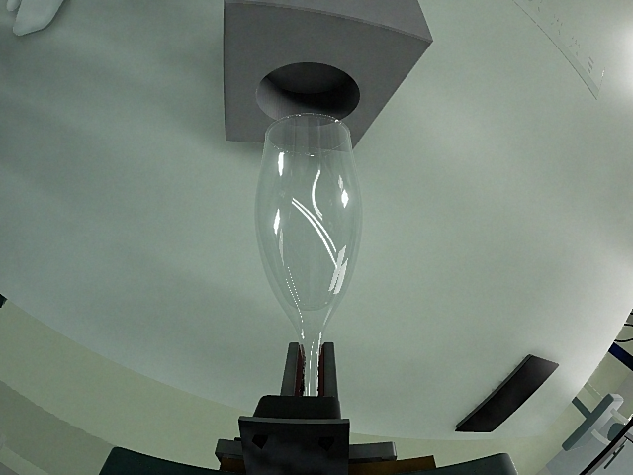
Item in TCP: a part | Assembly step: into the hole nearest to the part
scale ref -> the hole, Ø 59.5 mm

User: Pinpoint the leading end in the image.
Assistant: (307, 135)

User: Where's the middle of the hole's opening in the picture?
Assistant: (307, 98)

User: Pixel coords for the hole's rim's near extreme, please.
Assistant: (308, 62)

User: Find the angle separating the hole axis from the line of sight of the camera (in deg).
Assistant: 51

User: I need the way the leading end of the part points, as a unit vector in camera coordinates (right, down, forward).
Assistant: [-0.01, -0.98, 0.18]

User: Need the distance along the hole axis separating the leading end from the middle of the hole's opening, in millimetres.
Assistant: 17.8

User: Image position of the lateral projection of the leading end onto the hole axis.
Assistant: (307, 123)

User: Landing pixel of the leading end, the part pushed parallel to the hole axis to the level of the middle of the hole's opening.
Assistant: (308, 111)

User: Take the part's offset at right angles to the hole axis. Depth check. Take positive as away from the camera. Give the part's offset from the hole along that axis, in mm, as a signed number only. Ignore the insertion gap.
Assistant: +12.7

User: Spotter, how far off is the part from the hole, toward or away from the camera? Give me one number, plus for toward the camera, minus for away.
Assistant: -12.7 mm

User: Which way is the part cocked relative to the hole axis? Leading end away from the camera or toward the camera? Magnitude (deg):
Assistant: 3° toward

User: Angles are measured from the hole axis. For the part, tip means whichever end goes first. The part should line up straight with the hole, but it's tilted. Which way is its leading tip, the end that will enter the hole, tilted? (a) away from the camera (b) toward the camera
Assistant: b

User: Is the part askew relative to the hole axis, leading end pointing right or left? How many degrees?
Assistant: 0°

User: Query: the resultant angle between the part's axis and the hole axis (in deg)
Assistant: 3
